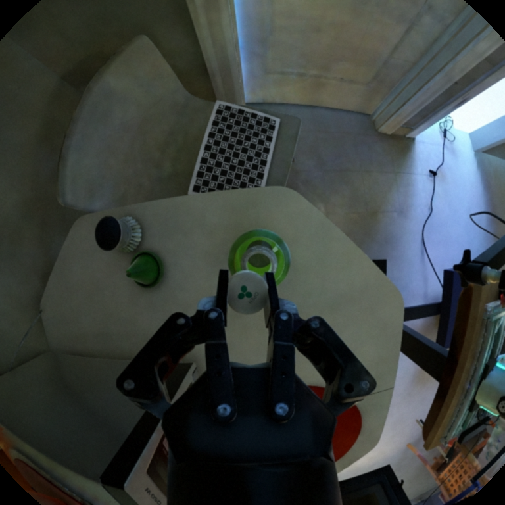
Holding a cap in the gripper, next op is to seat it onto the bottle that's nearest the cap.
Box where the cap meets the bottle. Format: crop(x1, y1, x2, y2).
crop(200, 220, 310, 330)
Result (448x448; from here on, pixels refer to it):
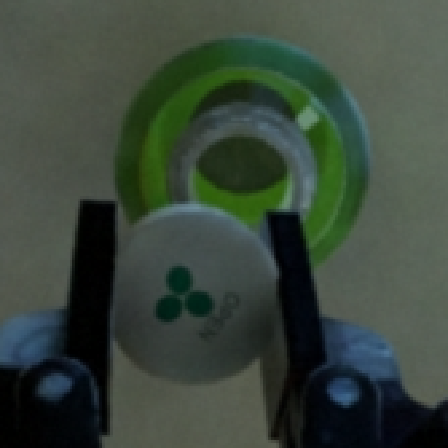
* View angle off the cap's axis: 10.2 degrees
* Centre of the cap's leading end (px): x=188, y=284
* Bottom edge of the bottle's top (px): x=240, y=252
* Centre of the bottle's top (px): x=240, y=188
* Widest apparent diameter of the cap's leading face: 164 px
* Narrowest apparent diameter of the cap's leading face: 159 px
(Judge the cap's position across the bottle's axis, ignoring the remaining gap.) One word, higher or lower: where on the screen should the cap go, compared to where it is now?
higher
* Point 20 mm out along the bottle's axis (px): x=240, y=200
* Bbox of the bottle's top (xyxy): [177, 125, 304, 251]
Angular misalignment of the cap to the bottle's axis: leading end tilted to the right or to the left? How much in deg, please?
Left, 6.9 degrees
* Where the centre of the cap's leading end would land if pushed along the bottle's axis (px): x=192, y=271
